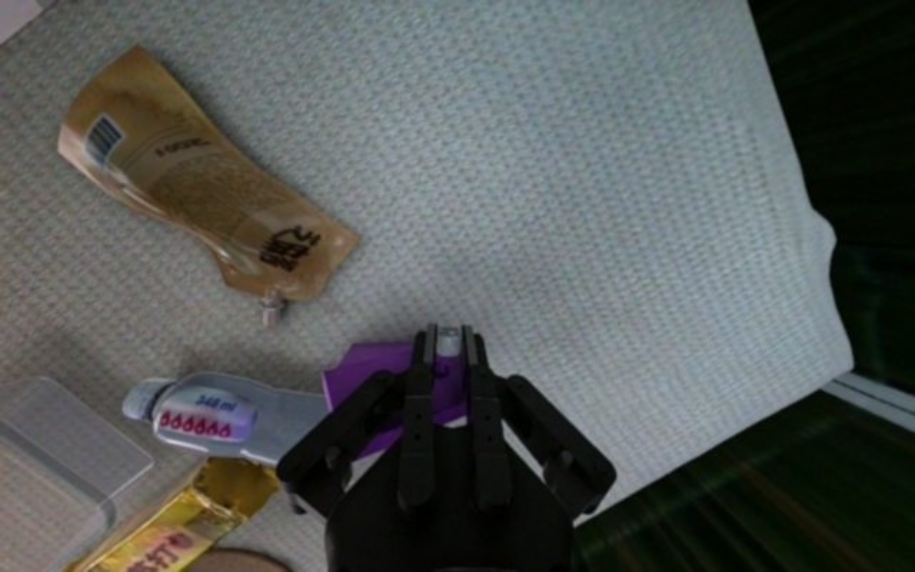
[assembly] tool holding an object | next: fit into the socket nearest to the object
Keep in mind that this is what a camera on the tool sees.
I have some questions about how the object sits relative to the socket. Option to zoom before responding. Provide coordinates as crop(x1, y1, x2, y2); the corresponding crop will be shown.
crop(350, 290, 500, 440)
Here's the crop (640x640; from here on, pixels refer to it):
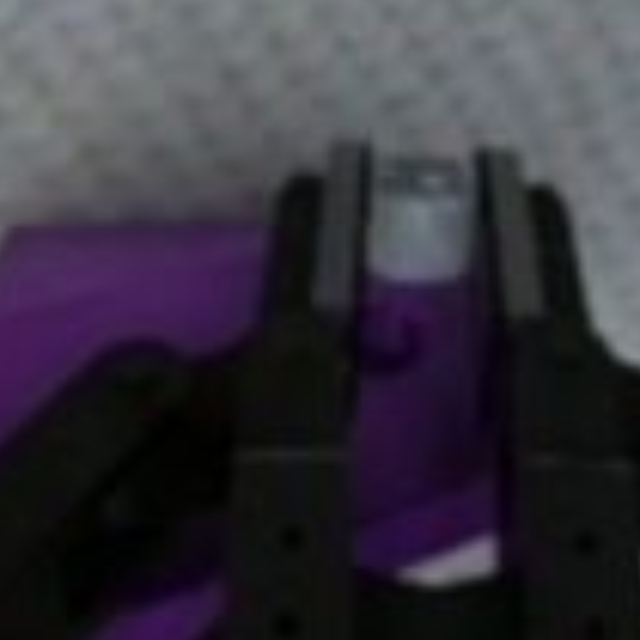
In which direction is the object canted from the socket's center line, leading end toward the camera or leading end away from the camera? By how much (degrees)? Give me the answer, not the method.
Toward, 21°
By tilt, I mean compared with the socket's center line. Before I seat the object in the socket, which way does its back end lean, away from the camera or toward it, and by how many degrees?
Away from the camera, by 21 degrees.
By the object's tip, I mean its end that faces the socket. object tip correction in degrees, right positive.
-6
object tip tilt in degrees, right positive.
6
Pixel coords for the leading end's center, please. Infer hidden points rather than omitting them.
(416, 268)
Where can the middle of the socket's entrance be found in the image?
(373, 337)
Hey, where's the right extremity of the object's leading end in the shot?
(467, 271)
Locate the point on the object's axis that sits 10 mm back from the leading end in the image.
(420, 203)
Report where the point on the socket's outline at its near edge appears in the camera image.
(366, 375)
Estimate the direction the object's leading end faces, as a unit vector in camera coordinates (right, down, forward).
[-0.06, 1.00, 0.08]
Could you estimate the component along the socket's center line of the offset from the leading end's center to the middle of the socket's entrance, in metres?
0.0167 m
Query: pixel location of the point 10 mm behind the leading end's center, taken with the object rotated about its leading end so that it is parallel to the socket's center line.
(426, 215)
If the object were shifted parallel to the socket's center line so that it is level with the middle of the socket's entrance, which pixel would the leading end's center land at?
(402, 352)
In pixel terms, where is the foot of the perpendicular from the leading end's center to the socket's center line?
(386, 253)
